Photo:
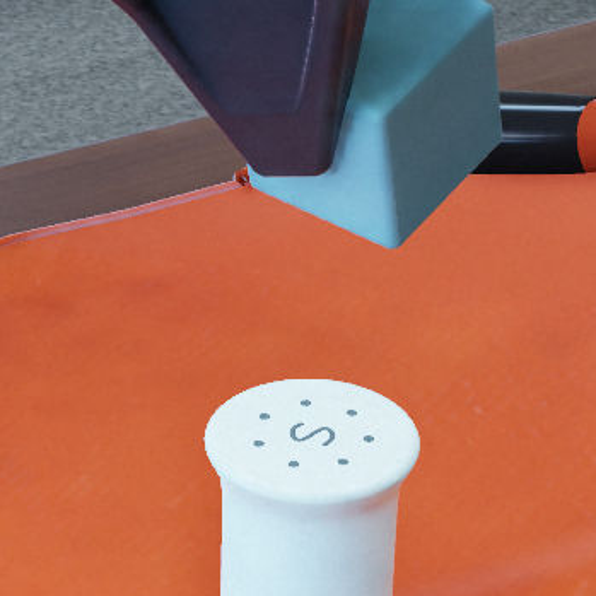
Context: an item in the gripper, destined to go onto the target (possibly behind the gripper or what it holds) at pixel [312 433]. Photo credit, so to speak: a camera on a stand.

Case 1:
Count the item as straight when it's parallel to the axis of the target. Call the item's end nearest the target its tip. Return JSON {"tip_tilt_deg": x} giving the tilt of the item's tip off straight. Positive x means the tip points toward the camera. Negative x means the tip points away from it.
{"tip_tilt_deg": -14}
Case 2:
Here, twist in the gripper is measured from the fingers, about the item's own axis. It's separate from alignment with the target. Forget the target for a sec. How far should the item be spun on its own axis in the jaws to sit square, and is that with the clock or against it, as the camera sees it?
2 degrees against the clock
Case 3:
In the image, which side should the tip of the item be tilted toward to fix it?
Left
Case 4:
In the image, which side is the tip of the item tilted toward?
Right
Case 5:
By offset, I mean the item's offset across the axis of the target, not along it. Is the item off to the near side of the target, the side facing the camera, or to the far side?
near
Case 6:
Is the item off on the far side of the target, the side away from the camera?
No
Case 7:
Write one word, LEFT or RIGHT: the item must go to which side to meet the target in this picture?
LEFT
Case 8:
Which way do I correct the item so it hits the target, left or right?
left
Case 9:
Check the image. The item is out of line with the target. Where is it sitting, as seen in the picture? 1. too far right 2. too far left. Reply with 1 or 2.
1
